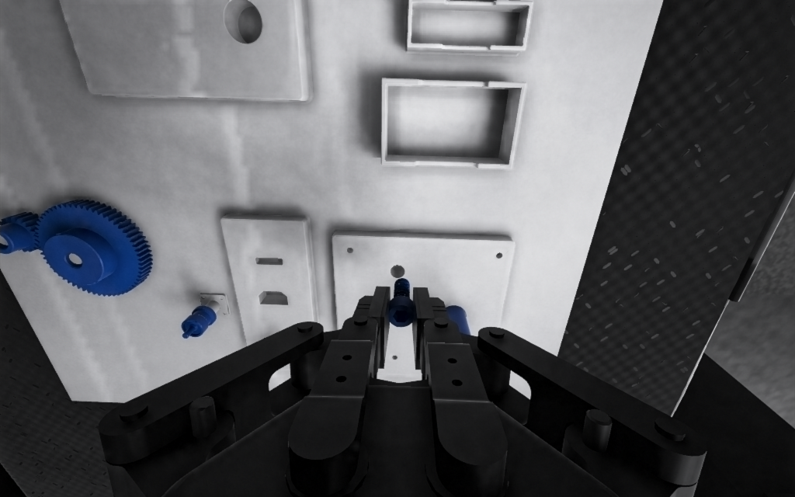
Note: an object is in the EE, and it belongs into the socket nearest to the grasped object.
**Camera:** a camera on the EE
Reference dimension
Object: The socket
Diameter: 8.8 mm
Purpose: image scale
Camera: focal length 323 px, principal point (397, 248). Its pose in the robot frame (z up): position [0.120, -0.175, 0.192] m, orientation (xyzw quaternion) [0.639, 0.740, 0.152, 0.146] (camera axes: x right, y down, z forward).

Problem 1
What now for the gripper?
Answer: Move the object 2.9 mm left and 6.2 mm to the far side. Then slide it straight in.
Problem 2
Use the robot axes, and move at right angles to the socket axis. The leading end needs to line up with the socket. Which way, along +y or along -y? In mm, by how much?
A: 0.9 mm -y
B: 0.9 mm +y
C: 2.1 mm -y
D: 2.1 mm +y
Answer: C
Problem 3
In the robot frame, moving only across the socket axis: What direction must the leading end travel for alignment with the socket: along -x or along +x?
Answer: +x
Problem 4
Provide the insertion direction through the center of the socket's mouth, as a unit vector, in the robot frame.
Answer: [0.00, 0.00, -1.00]
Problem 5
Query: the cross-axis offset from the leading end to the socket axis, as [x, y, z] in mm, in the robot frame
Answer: [6.5, -2.1, 0.0]
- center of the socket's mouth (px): (397, 271)
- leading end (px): (402, 284)
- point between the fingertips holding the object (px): (401, 311)
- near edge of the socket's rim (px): (397, 265)
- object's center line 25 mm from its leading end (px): (401, 312)
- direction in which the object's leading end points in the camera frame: [0.03, -0.43, 0.90]
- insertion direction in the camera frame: [0.02, -0.41, 0.91]
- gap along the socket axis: 25.7 mm
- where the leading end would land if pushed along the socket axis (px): (402, 262)
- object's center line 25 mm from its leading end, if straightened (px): (401, 311)
